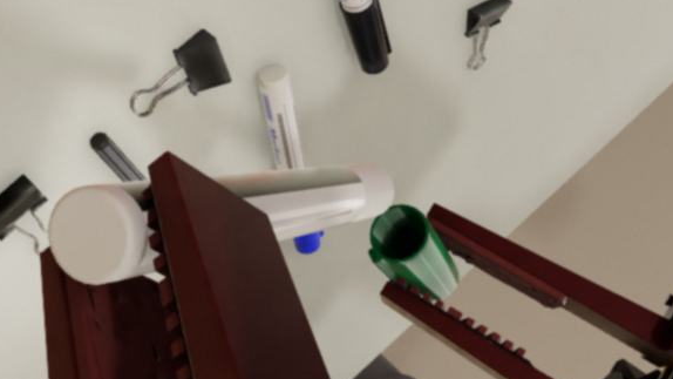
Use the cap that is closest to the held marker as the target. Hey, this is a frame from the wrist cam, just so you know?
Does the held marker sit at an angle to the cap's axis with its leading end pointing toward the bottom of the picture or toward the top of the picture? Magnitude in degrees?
up, 23°
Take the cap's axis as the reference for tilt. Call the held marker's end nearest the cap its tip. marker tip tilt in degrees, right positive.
2
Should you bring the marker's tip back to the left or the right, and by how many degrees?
The left, 2°
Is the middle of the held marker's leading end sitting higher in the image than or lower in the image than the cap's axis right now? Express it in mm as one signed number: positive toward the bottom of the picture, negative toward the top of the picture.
-6.3
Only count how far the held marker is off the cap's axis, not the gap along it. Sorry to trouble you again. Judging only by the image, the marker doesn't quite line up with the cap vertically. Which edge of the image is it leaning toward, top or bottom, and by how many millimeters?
Top, 6.3 mm
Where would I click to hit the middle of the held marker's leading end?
(369, 190)
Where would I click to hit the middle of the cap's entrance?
(398, 233)
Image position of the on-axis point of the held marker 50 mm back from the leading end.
(293, 202)
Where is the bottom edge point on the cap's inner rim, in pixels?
(399, 259)
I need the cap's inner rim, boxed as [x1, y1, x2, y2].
[372, 207, 425, 259]
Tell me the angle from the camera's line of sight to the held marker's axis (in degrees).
18°
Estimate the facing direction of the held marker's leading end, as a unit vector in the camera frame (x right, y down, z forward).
[0.31, -0.15, 0.94]
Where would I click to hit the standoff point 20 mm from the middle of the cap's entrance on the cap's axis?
(377, 207)
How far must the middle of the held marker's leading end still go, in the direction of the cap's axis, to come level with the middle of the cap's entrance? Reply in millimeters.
15.8 mm
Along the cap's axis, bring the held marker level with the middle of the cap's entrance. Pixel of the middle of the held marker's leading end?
(386, 211)
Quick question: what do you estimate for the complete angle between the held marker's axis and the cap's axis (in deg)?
23°
